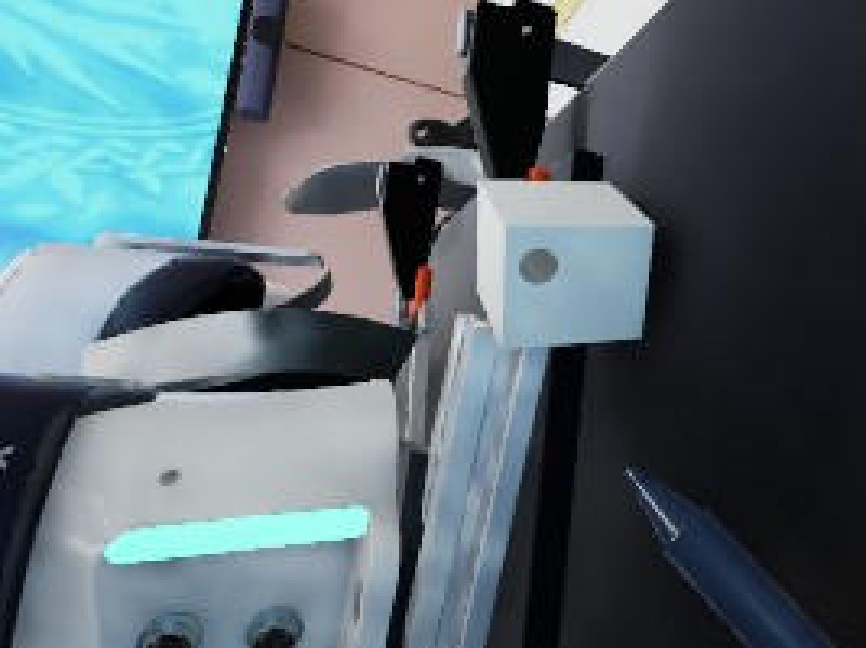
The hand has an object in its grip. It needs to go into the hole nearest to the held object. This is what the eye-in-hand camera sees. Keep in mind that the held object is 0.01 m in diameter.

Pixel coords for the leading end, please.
(628, 468)

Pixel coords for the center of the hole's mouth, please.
(538, 266)

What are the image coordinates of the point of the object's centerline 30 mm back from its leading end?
(750, 601)

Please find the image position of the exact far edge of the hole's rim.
(547, 281)

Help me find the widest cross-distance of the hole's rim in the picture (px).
39 px

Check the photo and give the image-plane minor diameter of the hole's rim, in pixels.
35 px

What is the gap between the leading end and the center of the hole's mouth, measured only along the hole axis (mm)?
93.5 mm

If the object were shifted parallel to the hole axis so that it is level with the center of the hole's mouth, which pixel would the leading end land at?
(519, 268)

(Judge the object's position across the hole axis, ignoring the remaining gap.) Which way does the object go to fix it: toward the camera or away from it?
Away from the camera, 2.1 mm.

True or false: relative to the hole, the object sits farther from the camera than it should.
False

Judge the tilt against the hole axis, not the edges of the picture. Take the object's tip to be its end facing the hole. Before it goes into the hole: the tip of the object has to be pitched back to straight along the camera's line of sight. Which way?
Away from the lens

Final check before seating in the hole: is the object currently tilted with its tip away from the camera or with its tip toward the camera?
It is tilted with its tip 37° toward the camera.
